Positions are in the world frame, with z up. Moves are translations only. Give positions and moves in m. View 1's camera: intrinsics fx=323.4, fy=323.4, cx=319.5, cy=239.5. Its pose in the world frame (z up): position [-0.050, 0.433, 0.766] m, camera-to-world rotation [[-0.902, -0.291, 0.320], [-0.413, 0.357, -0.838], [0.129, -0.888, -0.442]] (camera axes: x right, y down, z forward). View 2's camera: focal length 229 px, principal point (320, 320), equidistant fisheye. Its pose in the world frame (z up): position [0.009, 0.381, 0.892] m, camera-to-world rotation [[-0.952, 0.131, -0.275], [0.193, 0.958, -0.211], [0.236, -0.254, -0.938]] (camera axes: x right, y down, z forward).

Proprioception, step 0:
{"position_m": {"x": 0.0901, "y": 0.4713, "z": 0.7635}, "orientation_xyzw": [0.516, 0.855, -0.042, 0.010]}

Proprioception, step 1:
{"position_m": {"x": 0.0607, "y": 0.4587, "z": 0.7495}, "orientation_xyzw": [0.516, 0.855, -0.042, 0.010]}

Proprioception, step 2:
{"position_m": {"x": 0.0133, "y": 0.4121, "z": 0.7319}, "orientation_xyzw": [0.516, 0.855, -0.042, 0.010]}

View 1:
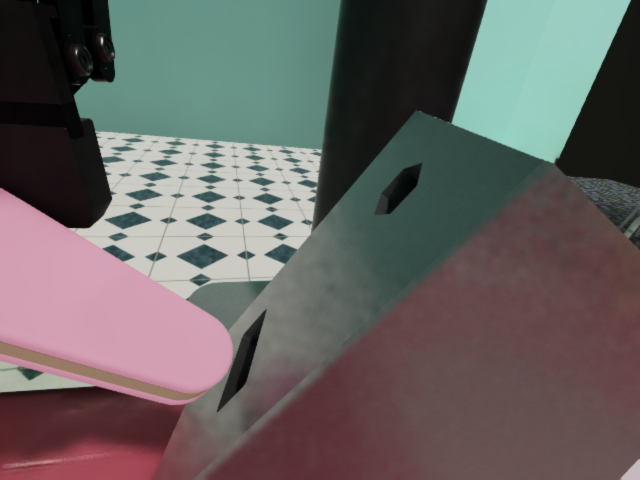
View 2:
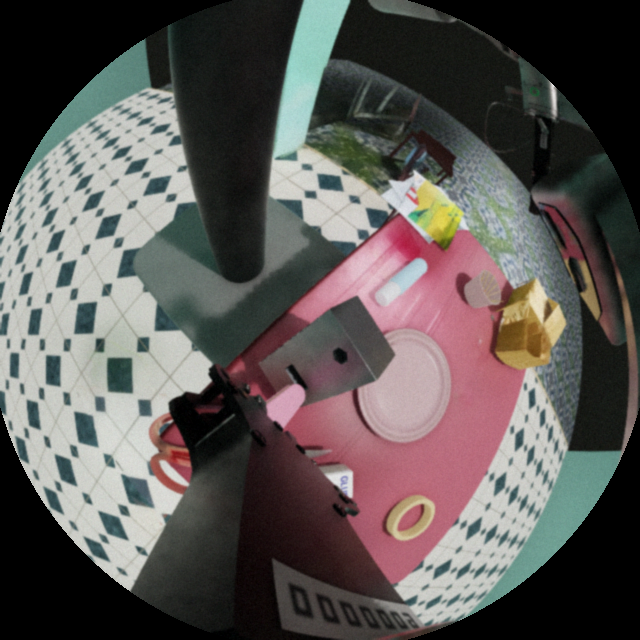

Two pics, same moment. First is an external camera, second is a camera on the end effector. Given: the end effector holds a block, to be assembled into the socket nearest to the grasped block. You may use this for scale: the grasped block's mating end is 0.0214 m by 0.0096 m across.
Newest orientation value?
[0.516, 0.855, -0.042, 0.010]

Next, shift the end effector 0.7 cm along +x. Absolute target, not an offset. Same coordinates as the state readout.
{"x": 0.0203, "y": 0.4121, "z": 0.7319}

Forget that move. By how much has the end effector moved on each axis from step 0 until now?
{"x": -0.0768, "y": -0.0592, "z": -0.0316}

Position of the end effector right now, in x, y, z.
{"x": 0.0133, "y": 0.4121, "z": 0.7319}
